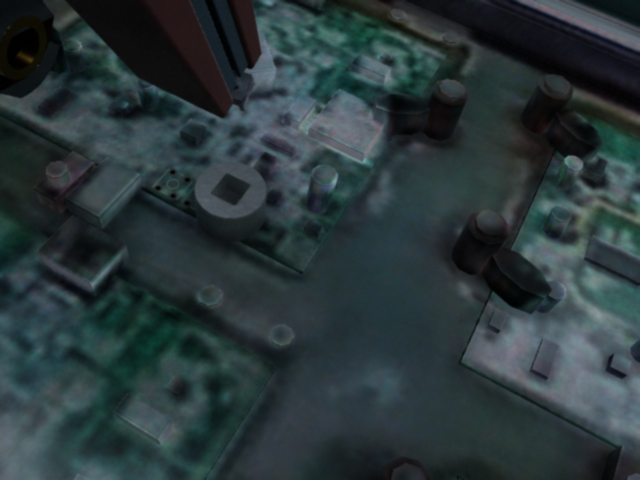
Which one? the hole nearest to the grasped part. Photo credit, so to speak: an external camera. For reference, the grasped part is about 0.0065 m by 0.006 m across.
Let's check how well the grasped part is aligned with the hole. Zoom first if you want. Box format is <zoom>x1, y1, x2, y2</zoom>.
<zoom>120, 50, 330, 260</zoom>
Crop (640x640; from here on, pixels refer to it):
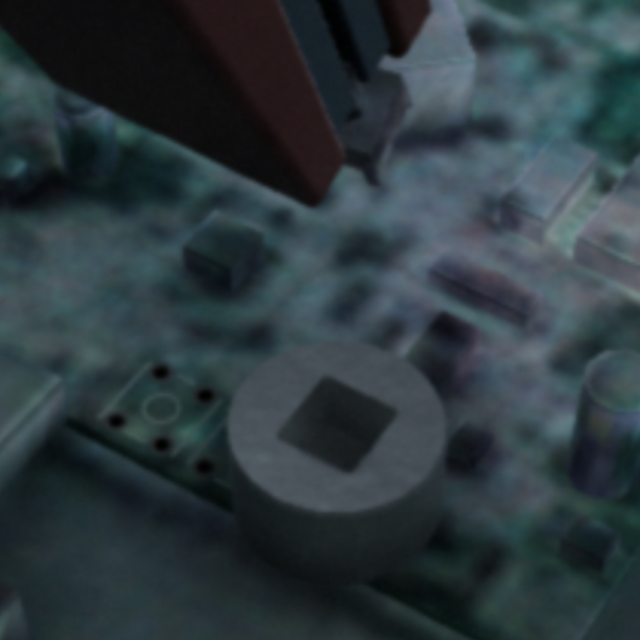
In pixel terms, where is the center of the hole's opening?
(337, 424)
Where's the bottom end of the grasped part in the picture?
(360, 134)
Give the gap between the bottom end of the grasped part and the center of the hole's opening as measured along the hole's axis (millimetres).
24.8 mm
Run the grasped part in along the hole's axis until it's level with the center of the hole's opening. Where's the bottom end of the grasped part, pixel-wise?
(360, 362)
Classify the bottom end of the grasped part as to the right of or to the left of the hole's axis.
right
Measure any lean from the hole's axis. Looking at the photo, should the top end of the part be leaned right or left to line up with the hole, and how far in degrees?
Right, 12°
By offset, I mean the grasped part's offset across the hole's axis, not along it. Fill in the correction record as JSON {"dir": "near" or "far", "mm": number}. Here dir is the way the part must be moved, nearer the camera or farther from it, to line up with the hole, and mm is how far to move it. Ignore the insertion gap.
{"dir": "near", "mm": 6.2}
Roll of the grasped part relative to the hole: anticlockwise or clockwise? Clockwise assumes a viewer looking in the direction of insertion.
anticlockwise
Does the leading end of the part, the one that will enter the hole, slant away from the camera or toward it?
away
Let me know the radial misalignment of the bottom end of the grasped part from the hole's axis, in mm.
6.4 mm
